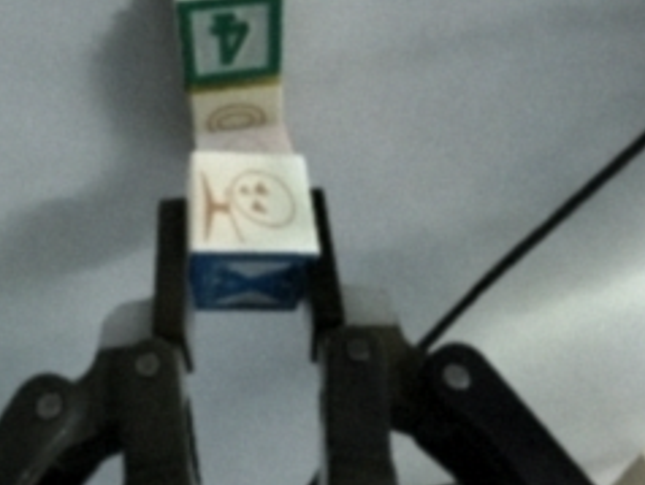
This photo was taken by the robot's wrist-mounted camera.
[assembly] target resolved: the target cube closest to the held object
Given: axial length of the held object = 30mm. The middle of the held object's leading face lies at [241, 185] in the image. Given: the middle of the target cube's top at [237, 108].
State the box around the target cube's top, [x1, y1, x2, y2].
[188, 82, 283, 133]
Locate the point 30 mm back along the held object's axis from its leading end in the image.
[247, 283]
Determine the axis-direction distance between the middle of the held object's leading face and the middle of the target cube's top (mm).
32.6 mm
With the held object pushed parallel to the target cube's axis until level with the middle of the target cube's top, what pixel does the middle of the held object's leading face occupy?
[224, 110]
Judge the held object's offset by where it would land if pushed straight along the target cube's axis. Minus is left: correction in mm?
4.0 mm
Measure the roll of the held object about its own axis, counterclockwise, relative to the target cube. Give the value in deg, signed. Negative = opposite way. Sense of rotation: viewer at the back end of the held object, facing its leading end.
-8
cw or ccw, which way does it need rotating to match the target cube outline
ccw
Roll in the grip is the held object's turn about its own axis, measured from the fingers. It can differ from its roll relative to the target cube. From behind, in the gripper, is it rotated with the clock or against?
with
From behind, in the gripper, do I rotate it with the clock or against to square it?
against
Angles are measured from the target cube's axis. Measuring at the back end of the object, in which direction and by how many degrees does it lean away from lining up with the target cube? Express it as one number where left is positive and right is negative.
+7°
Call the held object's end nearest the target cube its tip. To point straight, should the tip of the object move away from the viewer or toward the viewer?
away
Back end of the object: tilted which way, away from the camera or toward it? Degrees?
Away from the camera, 4°
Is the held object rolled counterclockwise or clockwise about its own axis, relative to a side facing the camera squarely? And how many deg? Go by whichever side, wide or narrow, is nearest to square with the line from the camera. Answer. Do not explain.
Clockwise, 9°
